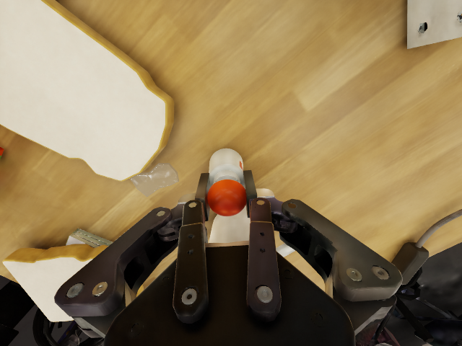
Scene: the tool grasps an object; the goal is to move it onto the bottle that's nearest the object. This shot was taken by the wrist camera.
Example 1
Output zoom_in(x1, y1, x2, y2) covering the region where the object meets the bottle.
zoom_in(180, 140, 280, 240)
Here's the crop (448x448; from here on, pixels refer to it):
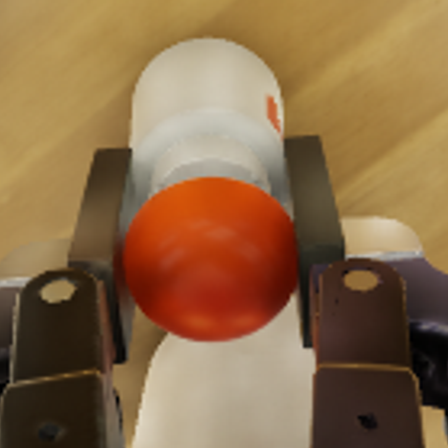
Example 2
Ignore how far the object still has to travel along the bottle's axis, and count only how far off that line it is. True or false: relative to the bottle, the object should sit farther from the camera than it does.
False
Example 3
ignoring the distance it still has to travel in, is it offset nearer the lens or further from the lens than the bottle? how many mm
further from the lens, 3 mm
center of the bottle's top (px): (210, 214)
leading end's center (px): (212, 250)
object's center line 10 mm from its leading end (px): (212, 286)
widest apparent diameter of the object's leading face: 174 px
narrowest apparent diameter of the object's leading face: 144 px
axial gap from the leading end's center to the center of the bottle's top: 7 mm
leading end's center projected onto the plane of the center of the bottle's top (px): (211, 230)
